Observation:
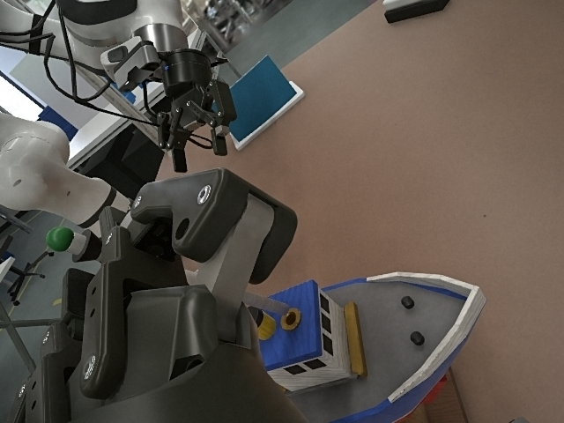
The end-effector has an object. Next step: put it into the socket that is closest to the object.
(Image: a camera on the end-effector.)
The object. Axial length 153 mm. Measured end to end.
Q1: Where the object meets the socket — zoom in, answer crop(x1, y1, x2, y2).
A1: crop(240, 260, 340, 360)
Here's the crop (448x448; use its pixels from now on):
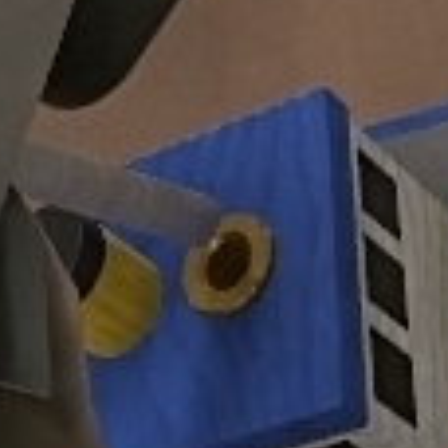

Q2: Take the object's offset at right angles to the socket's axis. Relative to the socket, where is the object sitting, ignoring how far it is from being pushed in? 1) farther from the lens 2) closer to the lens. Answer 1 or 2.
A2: 2

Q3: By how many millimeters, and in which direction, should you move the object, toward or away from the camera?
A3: 2.8 mm away from the camera

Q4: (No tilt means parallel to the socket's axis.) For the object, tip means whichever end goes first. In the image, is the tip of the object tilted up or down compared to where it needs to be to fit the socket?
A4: up

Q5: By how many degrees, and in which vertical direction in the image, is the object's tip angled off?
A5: 13.6° up

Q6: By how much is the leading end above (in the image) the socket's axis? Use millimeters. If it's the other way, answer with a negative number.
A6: 3.1

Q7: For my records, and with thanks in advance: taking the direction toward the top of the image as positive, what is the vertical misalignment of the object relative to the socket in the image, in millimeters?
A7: +3.1 mm

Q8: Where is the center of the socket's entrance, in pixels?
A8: (224, 262)

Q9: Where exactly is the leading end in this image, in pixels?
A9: (208, 224)

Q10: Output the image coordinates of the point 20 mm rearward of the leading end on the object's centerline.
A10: (117, 195)

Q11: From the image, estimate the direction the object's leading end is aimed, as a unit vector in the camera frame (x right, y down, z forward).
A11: [0.67, 0.38, 0.64]

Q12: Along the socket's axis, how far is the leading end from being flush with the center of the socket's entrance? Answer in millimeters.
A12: 10.4 mm

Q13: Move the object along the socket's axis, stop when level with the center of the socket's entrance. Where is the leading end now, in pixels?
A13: (246, 253)

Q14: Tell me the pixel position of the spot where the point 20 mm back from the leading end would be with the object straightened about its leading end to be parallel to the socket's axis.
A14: (130, 163)
